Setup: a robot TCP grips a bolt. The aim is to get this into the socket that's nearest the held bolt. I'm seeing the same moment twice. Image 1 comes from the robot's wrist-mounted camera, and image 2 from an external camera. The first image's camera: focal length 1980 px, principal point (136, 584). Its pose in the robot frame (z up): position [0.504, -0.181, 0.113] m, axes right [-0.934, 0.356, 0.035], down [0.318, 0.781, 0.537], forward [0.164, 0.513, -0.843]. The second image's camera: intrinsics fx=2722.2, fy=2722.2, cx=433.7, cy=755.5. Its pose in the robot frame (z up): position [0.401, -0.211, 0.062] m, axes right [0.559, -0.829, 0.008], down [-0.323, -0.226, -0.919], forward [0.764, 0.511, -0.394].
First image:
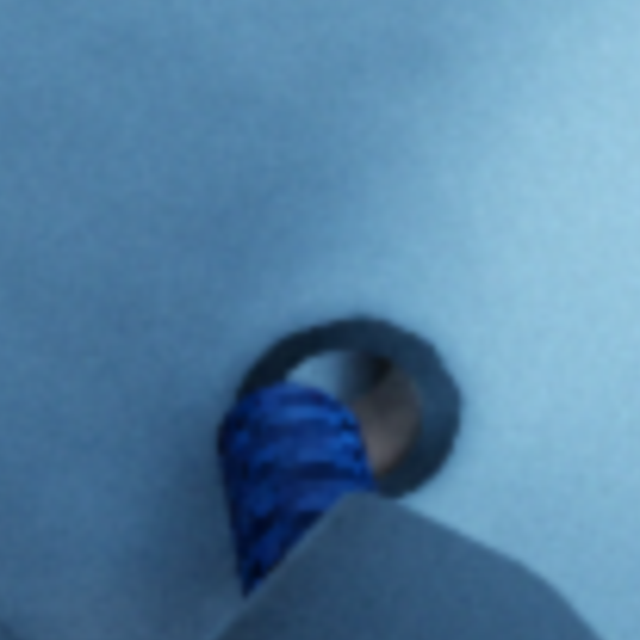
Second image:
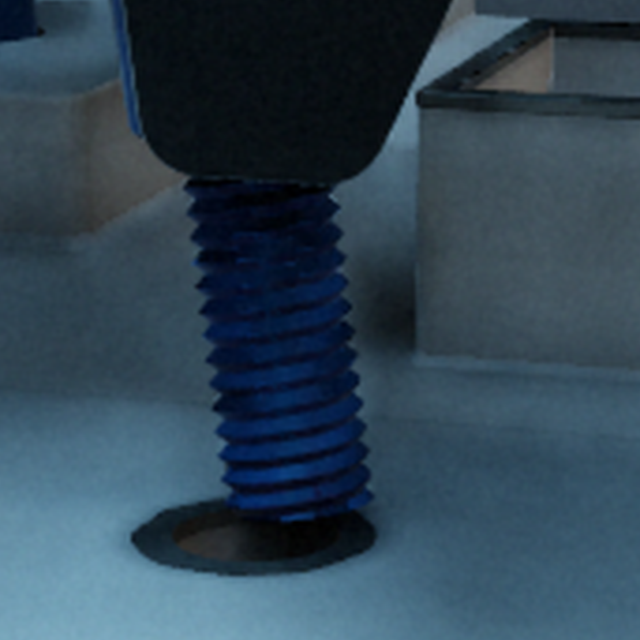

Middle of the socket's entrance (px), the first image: (344, 421)
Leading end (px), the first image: (288, 439)
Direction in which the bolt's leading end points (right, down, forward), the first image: [-0.07, -0.65, 0.75]
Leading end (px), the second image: (300, 505)
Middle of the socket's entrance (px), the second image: (255, 534)
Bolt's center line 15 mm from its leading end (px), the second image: (264, 220)
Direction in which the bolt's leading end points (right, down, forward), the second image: [0.11, 0.95, 0.30]
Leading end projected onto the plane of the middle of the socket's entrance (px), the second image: (300, 520)
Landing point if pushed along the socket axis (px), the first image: (286, 432)
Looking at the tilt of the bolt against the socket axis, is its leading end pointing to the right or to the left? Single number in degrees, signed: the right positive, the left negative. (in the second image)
6
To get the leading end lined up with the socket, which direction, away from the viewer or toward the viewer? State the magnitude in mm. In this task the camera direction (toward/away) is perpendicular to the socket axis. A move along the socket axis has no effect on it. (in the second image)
Toward, 2 mm
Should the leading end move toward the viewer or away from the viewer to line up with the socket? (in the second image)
Toward
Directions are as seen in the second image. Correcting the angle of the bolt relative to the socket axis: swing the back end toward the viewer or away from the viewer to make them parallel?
Toward
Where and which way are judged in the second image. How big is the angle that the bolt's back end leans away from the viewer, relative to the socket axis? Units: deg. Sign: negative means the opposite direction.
6
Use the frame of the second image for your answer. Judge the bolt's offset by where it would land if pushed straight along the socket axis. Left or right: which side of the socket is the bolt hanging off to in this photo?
right
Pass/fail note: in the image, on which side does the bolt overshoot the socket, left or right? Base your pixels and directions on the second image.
Right
